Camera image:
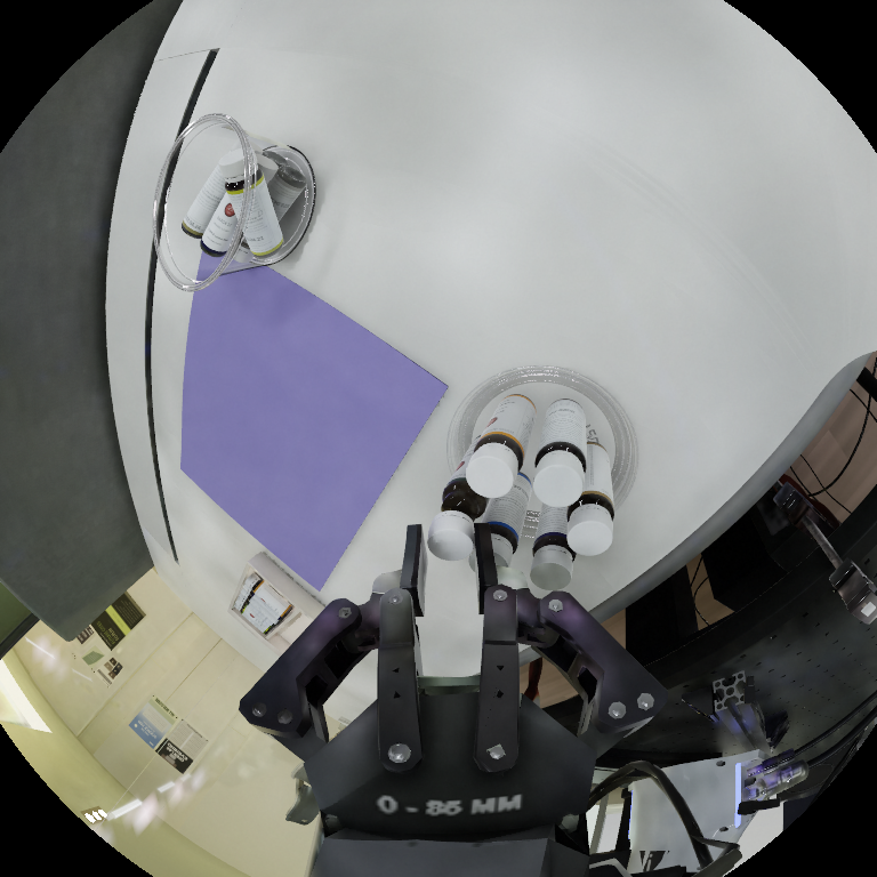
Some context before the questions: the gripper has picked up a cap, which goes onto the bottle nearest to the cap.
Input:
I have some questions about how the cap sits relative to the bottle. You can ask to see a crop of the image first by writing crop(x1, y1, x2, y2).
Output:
crop(380, 460, 500, 580)
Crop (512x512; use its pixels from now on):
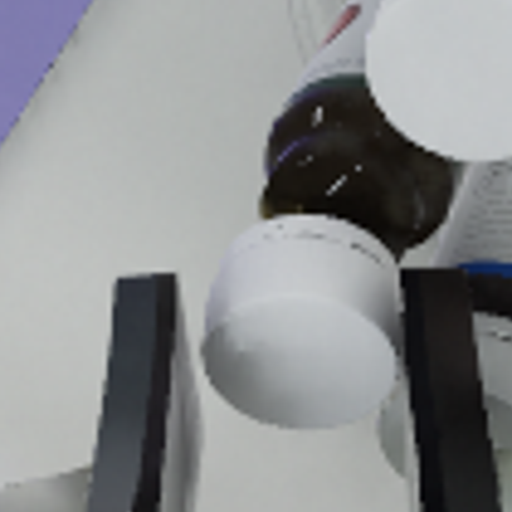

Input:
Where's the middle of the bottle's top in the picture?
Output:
(333, 223)

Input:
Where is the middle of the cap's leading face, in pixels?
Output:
(309, 282)

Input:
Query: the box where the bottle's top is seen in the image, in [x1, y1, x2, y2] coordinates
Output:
[260, 159, 408, 283]

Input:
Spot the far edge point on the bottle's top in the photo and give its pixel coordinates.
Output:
(307, 273)

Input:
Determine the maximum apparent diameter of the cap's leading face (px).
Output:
182

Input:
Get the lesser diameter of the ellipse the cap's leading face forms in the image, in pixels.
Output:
130

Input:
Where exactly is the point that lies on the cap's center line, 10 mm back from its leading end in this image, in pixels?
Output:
(302, 344)

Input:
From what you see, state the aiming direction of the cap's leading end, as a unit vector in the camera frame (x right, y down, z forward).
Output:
[0.11, -0.49, 0.86]

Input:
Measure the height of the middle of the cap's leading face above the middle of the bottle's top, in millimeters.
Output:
8

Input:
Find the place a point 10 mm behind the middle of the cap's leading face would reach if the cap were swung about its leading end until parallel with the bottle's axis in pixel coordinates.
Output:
(280, 338)

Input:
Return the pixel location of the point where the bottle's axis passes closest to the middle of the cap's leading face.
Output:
(311, 266)

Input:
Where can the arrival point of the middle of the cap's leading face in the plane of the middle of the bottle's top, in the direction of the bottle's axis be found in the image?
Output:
(331, 238)

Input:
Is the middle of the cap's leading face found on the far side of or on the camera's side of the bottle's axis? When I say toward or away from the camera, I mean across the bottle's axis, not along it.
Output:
far side

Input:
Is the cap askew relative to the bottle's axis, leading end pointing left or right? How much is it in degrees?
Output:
14° left

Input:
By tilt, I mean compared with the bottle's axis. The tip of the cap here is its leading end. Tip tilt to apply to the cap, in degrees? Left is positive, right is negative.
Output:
-14°
